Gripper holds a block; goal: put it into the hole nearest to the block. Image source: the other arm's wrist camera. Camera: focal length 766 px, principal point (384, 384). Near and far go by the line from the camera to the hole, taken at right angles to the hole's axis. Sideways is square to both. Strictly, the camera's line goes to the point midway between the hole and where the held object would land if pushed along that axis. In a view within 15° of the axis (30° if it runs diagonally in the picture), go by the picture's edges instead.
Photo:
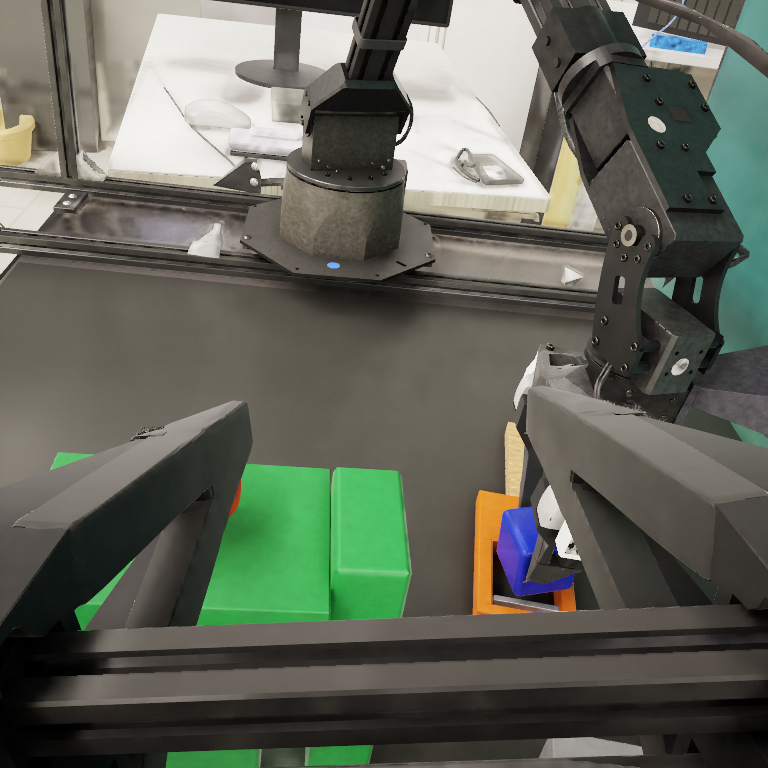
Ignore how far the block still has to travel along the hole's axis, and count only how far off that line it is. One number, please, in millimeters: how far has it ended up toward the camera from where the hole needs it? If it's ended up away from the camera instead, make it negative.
-3.8 mm

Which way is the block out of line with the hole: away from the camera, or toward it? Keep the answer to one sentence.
It is out of line away from the camera.

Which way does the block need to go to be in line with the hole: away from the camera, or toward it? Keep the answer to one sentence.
It needs to go toward the camera.

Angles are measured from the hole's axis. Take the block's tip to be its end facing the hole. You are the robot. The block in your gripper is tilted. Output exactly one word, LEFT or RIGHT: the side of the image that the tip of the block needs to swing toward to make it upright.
LEFT

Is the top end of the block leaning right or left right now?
Left

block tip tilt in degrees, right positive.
5

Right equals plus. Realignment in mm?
-2.9 mm

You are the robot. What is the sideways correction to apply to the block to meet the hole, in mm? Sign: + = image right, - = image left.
-2.9 mm

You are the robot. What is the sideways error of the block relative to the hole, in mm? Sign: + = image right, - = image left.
+2.9 mm

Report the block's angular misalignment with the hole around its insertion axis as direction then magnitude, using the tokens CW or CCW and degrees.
CCW 18
